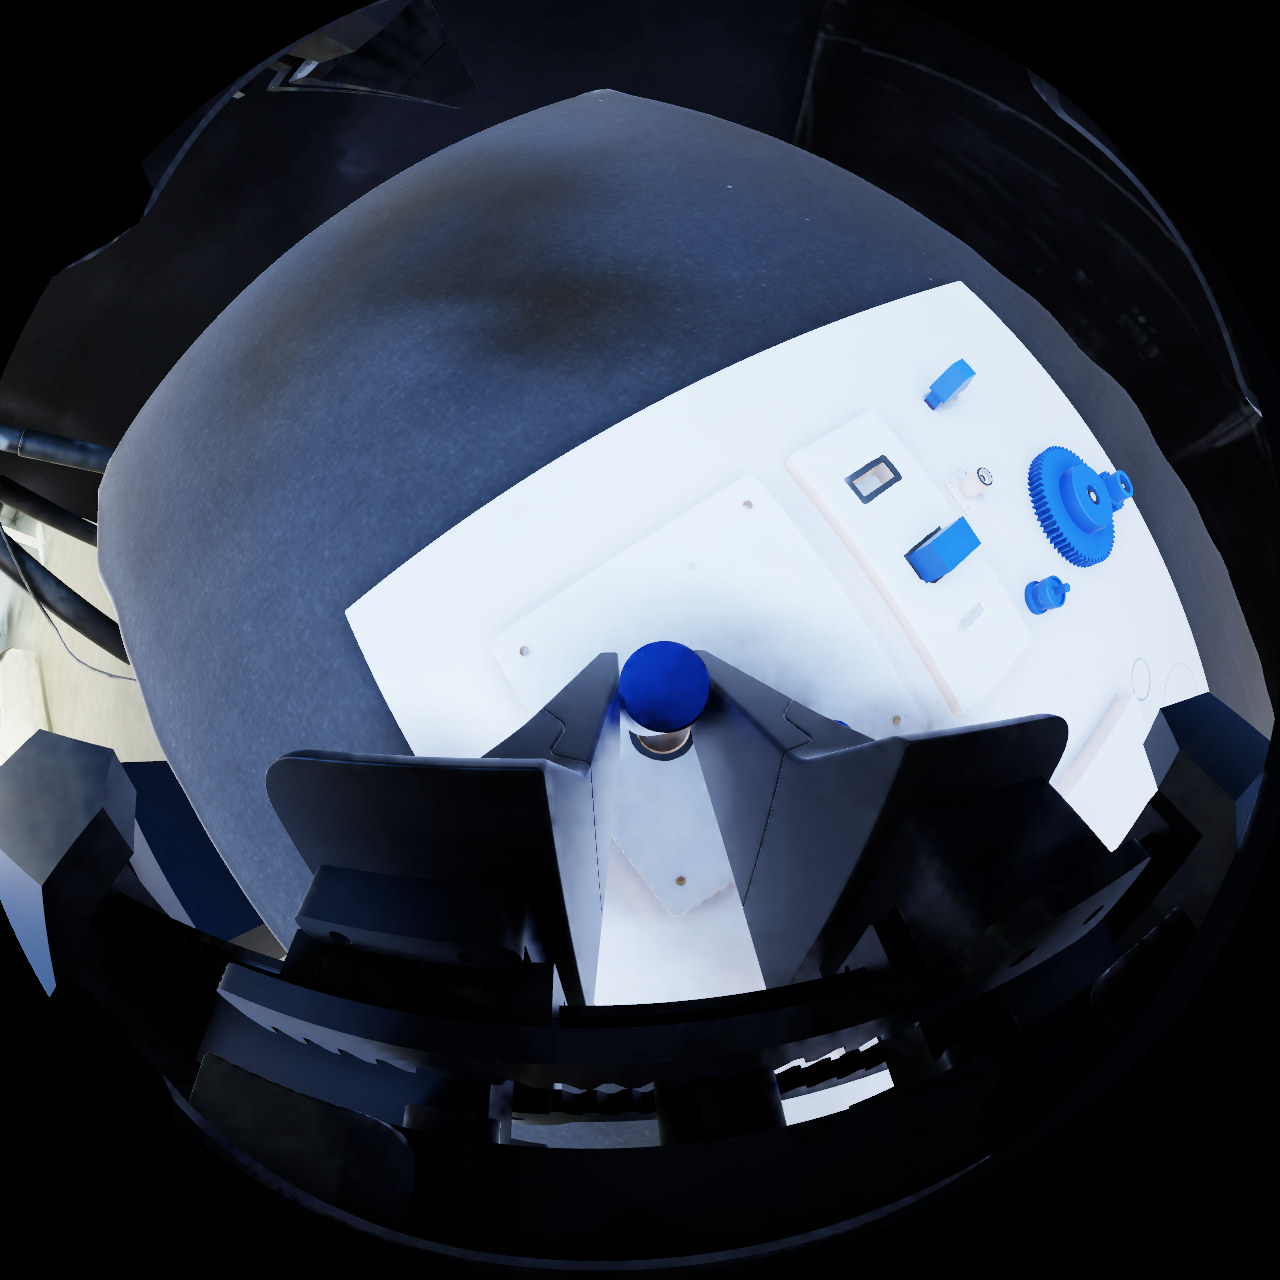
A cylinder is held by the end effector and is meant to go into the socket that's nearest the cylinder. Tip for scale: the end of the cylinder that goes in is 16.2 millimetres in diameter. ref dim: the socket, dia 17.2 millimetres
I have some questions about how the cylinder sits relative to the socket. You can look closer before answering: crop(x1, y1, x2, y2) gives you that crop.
crop(530, 590, 710, 770)
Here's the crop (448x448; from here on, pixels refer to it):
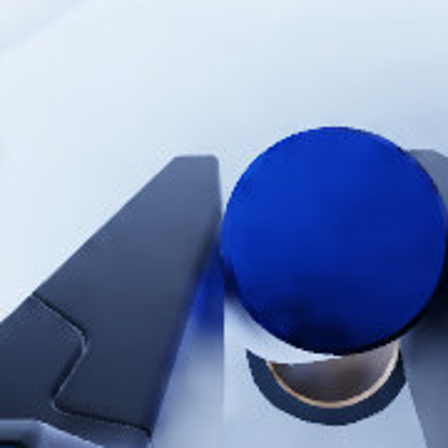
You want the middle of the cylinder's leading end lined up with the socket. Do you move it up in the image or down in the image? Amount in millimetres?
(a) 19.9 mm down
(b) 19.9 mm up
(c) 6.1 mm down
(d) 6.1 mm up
c
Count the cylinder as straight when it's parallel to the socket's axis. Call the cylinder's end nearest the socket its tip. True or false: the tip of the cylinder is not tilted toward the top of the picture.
True
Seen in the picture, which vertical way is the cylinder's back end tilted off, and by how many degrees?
Up, 4°
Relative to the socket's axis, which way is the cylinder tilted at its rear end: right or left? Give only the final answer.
Right
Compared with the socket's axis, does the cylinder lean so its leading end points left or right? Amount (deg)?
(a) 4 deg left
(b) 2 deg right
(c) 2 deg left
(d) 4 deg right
a
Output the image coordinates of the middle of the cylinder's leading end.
[291, 291]
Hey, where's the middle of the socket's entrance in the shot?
[331, 340]
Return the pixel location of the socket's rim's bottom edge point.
[331, 408]
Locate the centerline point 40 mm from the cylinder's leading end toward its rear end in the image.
[323, 252]
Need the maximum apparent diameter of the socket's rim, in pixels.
137 px
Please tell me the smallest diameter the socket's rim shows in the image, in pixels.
134 px
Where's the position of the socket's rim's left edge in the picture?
[263, 340]
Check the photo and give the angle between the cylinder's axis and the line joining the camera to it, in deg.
6 deg
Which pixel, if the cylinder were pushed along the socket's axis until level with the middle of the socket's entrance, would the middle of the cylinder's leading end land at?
[291, 291]
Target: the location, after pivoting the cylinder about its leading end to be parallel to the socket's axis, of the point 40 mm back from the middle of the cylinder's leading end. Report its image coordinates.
[288, 288]
